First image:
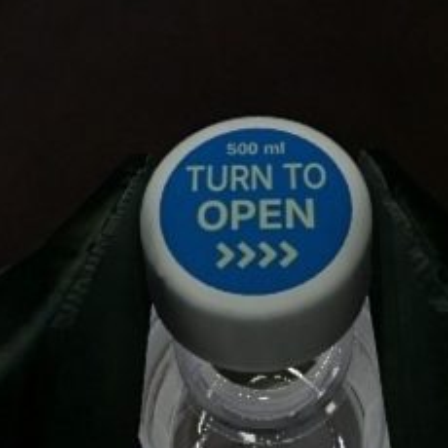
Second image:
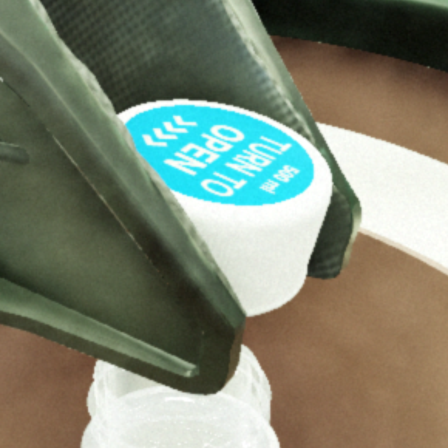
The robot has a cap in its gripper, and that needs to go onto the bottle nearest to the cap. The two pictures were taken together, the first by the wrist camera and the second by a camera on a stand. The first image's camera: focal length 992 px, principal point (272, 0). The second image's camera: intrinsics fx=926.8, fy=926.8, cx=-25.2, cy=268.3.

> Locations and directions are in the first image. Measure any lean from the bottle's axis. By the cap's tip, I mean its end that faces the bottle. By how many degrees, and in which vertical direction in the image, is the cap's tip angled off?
13.5° down
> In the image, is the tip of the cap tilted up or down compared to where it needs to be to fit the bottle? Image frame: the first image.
down
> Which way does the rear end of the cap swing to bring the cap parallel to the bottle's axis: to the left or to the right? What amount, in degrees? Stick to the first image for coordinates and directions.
0.9° right
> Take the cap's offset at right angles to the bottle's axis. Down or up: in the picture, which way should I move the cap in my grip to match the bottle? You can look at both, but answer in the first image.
down
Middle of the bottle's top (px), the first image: (262, 316)
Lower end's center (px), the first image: (259, 264)
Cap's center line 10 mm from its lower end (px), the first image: (256, 226)
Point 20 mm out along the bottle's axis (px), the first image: (260, 283)
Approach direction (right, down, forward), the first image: [0.01, 0.50, 0.86]
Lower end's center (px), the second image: (190, 245)
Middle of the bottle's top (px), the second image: (176, 369)
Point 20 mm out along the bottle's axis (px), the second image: (175, 253)
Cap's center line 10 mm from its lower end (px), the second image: (206, 183)
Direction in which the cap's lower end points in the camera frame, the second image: [-0.07, 0.79, 0.61]
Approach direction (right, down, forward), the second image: [0.11, 0.86, 0.49]
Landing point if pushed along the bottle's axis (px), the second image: (190, 373)
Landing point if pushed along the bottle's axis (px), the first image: (261, 301)
